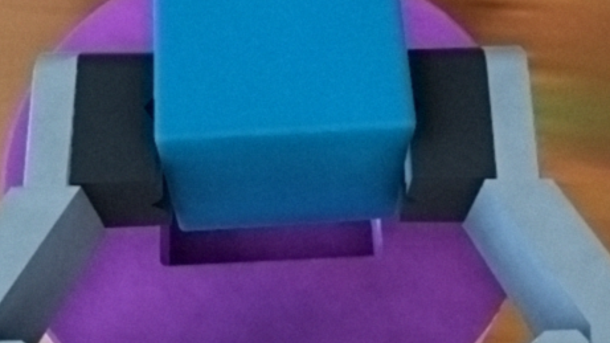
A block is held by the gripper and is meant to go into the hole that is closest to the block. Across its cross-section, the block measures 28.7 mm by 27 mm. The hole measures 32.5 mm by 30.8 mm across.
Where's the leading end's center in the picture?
(282, 134)
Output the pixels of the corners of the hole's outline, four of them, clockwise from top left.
(161, 80), (366, 72), (383, 255), (159, 266)
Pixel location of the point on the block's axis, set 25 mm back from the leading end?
(280, 42)
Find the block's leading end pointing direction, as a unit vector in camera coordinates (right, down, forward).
[-0.02, 0.46, 0.89]
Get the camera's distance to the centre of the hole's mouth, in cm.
16.4 cm
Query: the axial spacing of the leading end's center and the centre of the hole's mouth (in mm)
15.8 mm
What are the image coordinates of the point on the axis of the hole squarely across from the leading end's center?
(266, 116)
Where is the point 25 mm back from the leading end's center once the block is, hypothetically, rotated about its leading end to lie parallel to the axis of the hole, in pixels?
(281, 38)
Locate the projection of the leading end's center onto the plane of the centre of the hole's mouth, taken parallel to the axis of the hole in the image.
(283, 181)
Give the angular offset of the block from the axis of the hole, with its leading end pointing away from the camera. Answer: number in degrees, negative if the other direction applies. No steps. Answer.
1
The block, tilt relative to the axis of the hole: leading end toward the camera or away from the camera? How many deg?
away, 1°
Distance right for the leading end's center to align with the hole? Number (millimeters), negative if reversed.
-2.2
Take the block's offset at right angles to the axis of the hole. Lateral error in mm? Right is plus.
2.2 mm
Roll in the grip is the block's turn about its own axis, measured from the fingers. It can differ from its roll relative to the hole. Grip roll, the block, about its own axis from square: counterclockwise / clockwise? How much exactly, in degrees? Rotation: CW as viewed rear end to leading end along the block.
counterclockwise, 3°
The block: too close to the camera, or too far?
Too close
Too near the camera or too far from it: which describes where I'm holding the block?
Too near the camera.
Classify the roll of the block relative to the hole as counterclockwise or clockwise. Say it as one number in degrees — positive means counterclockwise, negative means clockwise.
1
